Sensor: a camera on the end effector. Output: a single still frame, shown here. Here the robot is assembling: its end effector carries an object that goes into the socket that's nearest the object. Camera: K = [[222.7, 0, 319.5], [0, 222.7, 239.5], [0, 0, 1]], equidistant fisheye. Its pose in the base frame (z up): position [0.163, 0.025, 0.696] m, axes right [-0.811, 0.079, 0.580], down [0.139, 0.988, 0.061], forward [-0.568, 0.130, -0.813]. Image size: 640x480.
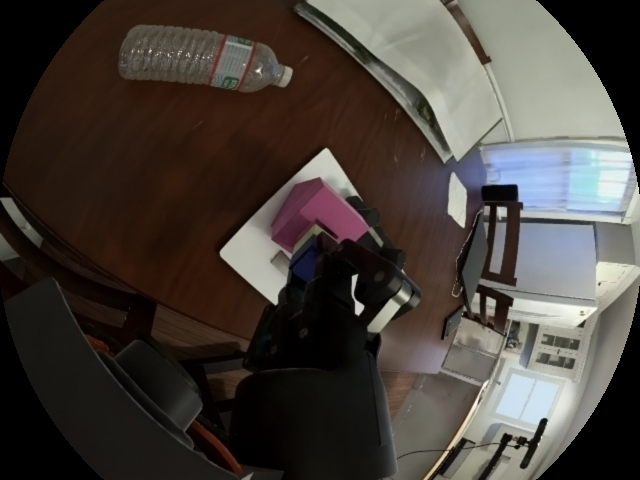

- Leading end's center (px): (317, 244)
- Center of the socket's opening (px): (316, 238)
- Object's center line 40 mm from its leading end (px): (314, 268)
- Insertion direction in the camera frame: [-0.12, -0.51, 0.85]
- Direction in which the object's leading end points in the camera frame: [0.06, -0.49, 0.87]
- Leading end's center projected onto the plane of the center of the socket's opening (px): (316, 238)

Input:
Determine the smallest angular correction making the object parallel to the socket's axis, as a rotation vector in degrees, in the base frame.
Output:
[1, -10, 5]

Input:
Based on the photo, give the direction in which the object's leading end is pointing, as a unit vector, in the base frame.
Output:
[-0.61, -0.37, -0.70]

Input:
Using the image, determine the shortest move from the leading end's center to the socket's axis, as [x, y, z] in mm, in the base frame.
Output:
[-0.4, -0.2, 0.3]

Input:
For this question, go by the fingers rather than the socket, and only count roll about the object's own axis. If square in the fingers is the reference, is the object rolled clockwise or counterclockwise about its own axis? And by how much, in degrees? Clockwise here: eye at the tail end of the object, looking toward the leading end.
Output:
Counterclockwise, 3°

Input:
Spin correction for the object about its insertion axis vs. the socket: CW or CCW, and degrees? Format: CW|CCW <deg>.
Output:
CW 4

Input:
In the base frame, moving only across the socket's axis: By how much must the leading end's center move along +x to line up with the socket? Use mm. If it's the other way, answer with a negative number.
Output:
0

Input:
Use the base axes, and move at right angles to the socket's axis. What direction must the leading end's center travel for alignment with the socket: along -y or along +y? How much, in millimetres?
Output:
0 mm

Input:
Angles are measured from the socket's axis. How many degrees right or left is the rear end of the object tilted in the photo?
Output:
10° left.

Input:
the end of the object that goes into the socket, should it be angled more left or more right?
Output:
left
